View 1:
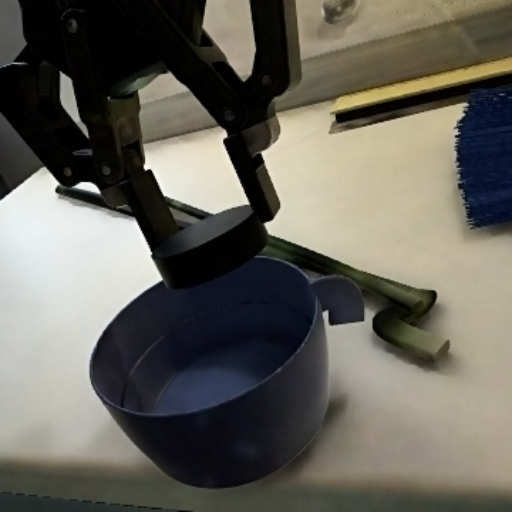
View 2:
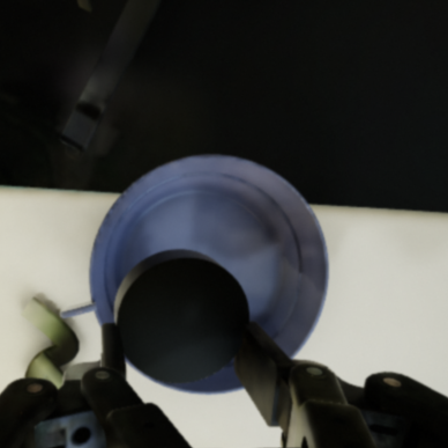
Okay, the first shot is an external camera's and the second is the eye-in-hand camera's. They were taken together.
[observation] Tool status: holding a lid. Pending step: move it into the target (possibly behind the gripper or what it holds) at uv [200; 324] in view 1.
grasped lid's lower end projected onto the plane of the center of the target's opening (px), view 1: x=235, y=305

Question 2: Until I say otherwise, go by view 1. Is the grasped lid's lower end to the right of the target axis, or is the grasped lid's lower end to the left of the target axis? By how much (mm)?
17.2 mm right

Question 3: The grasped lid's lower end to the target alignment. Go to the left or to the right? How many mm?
17.2 mm left
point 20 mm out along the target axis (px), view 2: x=210, y=282

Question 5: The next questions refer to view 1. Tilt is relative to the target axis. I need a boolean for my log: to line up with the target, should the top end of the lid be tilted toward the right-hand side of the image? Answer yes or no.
yes

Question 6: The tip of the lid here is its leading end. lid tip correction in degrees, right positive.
-4

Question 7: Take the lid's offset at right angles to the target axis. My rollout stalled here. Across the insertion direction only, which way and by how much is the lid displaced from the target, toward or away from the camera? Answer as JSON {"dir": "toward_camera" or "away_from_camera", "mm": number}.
{"dir": "away_from_camera", "mm": 3.1}
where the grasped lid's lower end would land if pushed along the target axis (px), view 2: x=173, y=300
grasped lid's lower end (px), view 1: x=217, y=260
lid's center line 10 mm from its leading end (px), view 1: x=207, y=240
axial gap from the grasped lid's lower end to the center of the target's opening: 24.9 mm
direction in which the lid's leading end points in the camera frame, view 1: [0.42, 0.87, 0.24]
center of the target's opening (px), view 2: x=205, y=277
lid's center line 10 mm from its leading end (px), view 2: x=180, y=318
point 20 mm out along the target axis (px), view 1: x=185, y=288
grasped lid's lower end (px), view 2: x=175, y=309

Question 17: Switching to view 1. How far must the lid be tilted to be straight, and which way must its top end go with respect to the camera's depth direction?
14 degrees, top end toward the camera
